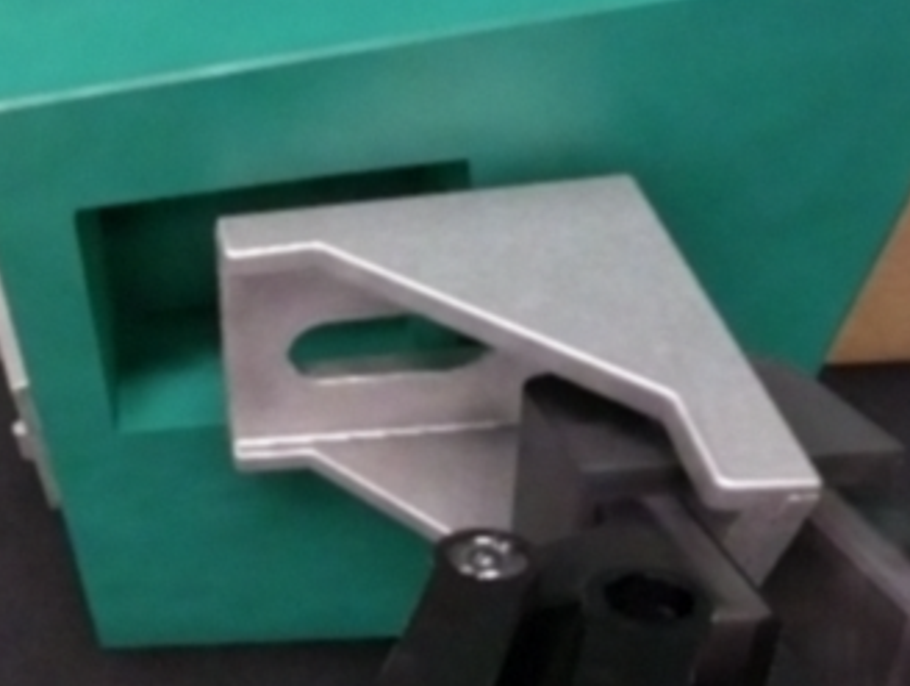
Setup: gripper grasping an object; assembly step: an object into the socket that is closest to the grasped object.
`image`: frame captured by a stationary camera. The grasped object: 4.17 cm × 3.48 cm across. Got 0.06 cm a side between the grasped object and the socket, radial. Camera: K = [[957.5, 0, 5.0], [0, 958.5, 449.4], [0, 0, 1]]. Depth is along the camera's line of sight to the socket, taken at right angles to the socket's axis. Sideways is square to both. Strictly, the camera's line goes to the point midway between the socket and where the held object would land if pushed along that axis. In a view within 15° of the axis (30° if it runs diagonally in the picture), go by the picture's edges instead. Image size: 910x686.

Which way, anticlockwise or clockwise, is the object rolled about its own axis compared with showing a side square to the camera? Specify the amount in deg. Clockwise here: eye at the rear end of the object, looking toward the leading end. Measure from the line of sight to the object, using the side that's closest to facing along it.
clockwise, 15.5 deg
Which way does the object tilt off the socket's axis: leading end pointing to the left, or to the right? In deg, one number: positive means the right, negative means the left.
0.5
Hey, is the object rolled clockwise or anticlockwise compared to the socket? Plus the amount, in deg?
clockwise, 0.4 deg
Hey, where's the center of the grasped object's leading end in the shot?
[402, 308]
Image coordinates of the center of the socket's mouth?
[275, 314]
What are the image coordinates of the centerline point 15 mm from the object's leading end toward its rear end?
[428, 403]
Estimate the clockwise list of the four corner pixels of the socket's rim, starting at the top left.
[70, 210], [494, 151], [452, 404], [114, 433]
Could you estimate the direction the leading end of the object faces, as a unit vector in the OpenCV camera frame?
[0.08, -0.76, 0.65]
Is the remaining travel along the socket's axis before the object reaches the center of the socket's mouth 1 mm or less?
yes
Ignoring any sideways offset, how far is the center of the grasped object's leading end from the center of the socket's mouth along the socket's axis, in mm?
0.8 mm
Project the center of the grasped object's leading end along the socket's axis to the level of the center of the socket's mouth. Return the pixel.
[400, 303]
